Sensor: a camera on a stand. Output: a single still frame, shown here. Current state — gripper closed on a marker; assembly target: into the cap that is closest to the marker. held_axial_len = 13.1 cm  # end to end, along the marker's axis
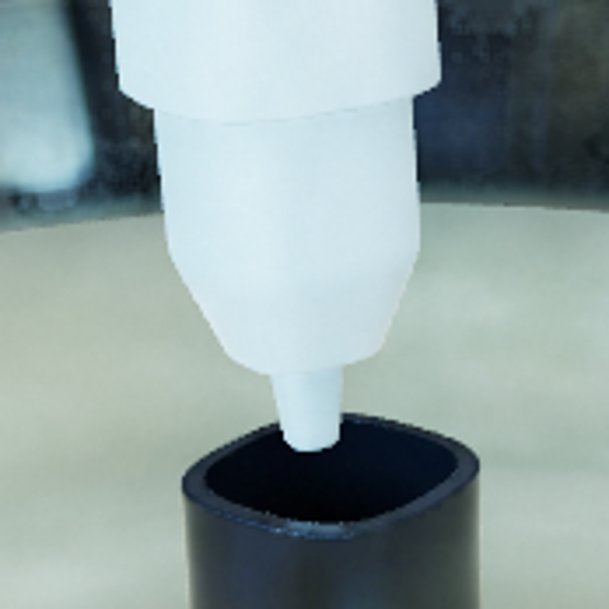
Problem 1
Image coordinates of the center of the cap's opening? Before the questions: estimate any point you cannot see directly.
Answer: (332, 470)
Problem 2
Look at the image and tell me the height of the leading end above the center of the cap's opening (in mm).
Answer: 2.4 mm
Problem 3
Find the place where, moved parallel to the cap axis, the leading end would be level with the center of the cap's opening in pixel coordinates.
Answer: (314, 481)
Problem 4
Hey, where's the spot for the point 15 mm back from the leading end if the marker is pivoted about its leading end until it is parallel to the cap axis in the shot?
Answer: (303, 235)
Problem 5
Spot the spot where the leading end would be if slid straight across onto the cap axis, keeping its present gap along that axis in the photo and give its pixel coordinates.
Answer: (331, 438)
